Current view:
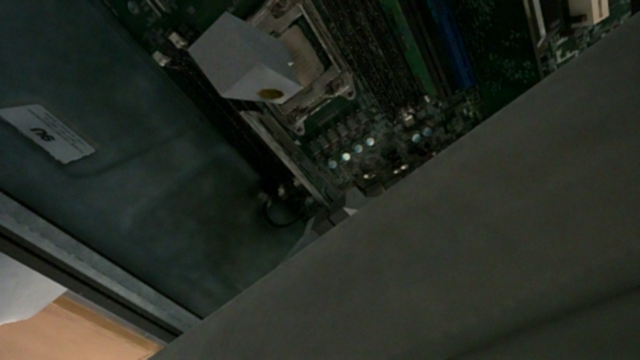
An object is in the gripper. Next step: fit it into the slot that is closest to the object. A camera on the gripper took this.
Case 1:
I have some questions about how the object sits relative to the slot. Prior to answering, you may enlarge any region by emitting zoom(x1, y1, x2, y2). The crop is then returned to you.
zoom(180, 50, 370, 240)
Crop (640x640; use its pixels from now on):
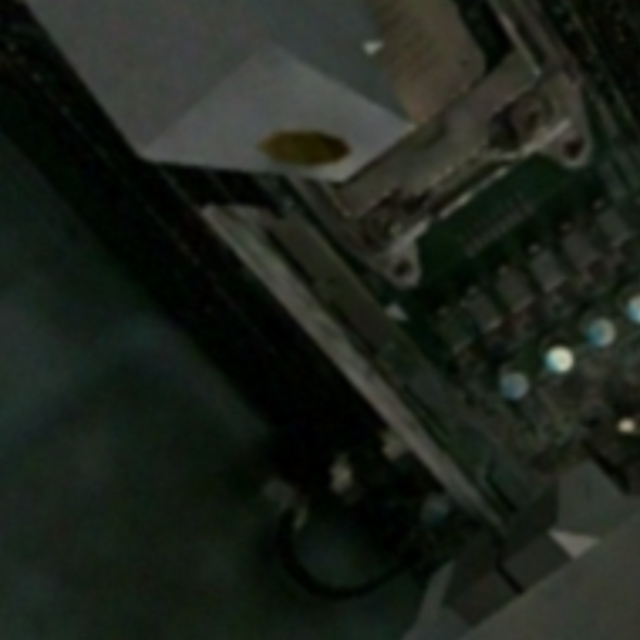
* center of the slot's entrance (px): [312, 149]
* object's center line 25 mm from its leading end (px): [368, 339]
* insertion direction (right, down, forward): [-0.56, -0.81, -0.19]
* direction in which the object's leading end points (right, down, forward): [-0.66, -0.75, -0.12]
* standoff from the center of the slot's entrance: 0.43 cm
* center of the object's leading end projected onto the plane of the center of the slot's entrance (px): [237, 185]
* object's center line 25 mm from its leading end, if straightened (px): [355, 350]

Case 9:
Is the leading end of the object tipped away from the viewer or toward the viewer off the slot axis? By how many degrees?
4 deg away

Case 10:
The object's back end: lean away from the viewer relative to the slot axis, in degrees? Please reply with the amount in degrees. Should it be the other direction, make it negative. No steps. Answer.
-4

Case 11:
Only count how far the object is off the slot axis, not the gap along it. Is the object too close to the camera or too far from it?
Too close

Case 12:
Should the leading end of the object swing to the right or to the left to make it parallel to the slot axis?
right

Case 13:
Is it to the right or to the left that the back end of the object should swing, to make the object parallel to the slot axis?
left
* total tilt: 7 deg
